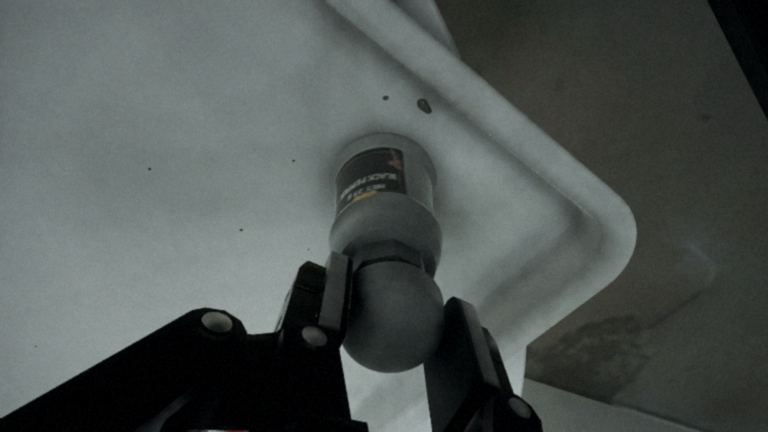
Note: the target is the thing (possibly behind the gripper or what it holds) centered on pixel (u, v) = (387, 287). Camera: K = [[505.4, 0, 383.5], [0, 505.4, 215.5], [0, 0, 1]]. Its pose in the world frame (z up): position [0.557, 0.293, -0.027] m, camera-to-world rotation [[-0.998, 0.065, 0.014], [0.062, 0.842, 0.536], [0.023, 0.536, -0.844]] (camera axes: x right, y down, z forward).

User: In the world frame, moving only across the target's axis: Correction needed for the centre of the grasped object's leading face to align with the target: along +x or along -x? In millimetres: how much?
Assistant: 0 mm
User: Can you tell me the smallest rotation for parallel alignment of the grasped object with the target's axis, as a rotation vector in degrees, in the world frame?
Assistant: [-12, 2, 0]
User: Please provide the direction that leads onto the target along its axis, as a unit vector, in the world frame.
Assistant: [0.00, 0.00, -1.00]
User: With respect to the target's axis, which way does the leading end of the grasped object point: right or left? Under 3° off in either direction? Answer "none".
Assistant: none
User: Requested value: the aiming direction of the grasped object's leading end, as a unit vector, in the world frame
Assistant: [0.03, 0.21, -0.98]
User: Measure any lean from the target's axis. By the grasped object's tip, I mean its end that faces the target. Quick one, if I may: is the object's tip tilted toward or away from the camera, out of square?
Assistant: Away
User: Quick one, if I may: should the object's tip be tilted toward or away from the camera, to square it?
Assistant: Toward
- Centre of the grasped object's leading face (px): x=389, y=310
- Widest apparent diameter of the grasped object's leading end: 108 px
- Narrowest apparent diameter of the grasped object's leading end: 94 px
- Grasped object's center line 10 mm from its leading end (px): x=391, y=329
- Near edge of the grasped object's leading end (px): x=387, y=261
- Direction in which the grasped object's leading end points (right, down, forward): [-0.04, -0.35, 0.94]
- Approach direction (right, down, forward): [-0.02, -0.54, 0.84]
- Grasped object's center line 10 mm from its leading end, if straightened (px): x=390, y=336
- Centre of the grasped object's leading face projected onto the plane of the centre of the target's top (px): x=388, y=288
